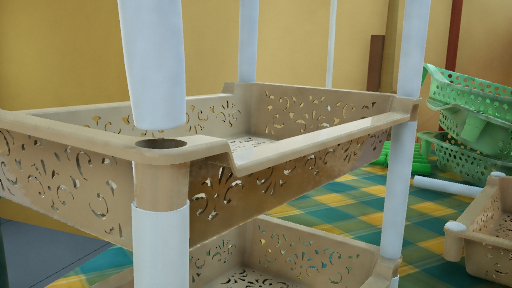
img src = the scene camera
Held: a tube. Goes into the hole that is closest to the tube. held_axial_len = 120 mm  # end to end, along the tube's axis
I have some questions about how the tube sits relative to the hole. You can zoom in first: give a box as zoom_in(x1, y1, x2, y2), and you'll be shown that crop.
zoom_in(30, 0, 270, 240)
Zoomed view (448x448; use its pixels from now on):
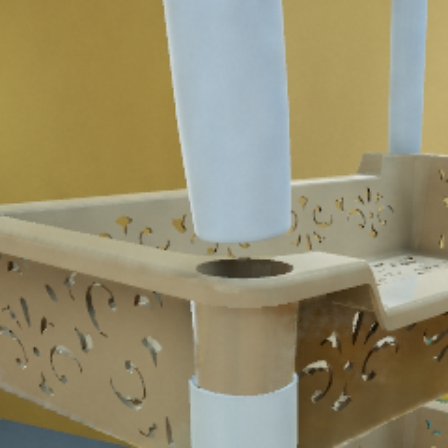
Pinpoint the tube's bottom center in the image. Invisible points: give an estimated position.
(243, 231)
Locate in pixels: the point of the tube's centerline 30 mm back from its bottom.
(226, 38)
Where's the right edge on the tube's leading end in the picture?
(291, 227)
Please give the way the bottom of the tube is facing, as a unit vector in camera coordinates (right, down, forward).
[0.02, 0.95, 0.30]
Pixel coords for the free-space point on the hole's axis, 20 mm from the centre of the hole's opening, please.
(243, 148)
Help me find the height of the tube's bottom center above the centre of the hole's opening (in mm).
7.0 mm
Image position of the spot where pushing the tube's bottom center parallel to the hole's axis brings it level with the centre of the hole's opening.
(244, 273)
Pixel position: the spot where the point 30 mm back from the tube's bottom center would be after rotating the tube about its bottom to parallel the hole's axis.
(241, 38)
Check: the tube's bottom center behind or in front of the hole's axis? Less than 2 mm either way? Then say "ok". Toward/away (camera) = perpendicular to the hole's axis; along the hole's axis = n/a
in front
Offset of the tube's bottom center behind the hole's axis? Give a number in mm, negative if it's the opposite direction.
-4.1
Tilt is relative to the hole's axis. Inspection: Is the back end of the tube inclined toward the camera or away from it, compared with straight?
The back end is inclined 5.2° toward the camera.
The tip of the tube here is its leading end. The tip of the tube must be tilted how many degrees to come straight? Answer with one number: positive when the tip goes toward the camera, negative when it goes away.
+5.2°
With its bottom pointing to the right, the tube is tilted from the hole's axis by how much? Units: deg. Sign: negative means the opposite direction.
4.1
